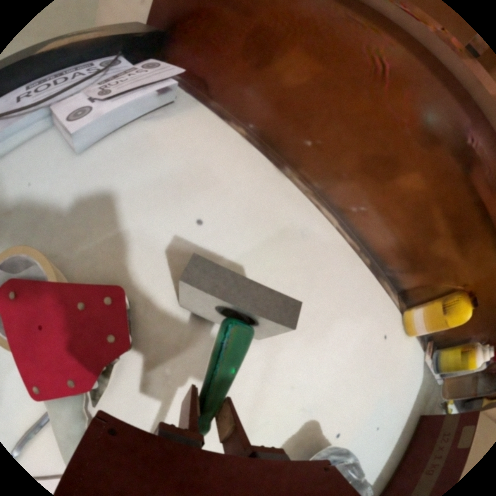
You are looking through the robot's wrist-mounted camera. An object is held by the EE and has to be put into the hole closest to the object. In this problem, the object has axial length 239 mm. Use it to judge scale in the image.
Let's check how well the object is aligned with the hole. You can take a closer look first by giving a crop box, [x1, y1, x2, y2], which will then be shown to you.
[110, 260, 290, 440]
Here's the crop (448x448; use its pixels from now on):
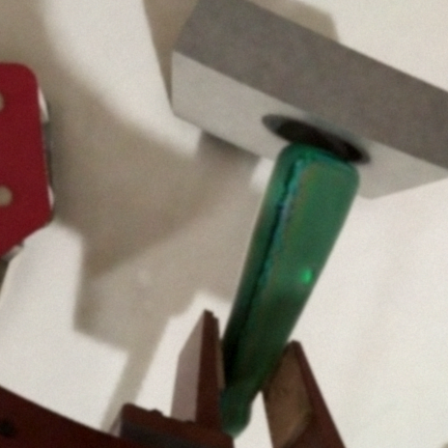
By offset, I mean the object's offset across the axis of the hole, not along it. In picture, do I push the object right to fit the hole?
No
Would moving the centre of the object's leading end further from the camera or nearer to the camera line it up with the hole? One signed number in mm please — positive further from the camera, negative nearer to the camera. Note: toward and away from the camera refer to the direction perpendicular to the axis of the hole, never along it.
-7.8
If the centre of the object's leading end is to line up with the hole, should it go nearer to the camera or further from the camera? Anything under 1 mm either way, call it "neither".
Nearer
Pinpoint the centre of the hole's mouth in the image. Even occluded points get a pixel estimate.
x=315, y=141
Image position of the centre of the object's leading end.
x=323, y=157
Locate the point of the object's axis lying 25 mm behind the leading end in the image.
x=299, y=222
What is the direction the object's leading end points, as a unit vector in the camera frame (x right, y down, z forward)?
[0.32, -0.78, 0.54]
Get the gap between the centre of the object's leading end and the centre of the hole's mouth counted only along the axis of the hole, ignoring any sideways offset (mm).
2.6
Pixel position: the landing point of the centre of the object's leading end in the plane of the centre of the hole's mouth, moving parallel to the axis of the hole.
x=326, y=151
